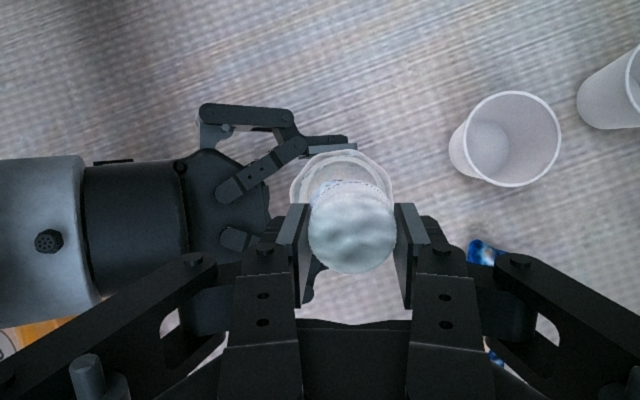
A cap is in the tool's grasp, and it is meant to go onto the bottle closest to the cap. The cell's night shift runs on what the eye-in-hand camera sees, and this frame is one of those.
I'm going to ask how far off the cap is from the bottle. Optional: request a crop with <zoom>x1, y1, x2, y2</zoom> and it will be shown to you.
<zoom>300, 140, 450, 290</zoom>
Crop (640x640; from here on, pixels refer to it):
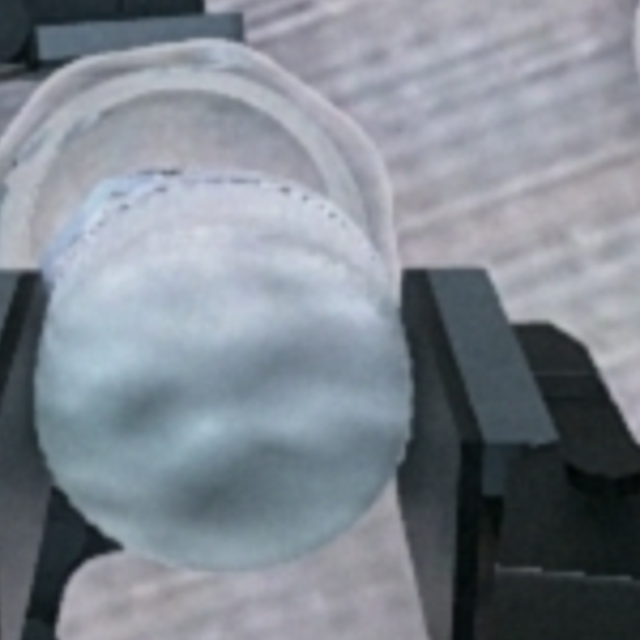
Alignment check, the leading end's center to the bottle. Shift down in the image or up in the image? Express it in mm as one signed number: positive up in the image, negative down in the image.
2
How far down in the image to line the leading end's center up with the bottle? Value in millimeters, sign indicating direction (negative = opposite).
-2
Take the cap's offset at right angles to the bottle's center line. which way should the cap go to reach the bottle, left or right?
left
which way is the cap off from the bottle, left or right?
right
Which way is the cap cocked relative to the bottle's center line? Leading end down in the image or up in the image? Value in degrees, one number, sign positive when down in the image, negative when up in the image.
-19
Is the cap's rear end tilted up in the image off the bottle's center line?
no
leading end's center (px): (221,332)
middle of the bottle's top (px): (168,300)
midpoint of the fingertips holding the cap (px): (221,402)
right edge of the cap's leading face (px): (396,333)
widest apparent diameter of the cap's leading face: 348 px
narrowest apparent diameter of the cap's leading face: 318 px
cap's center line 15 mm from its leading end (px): (221,403)
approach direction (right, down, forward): [0.06, -0.03, 1.00]
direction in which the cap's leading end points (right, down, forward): [0.07, -0.36, 0.93]
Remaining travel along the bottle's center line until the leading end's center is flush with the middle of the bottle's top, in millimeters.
Unclear when looking along the axis: roughly 0 to 11 mm. A look from the side would help.
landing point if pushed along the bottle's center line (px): (220,325)
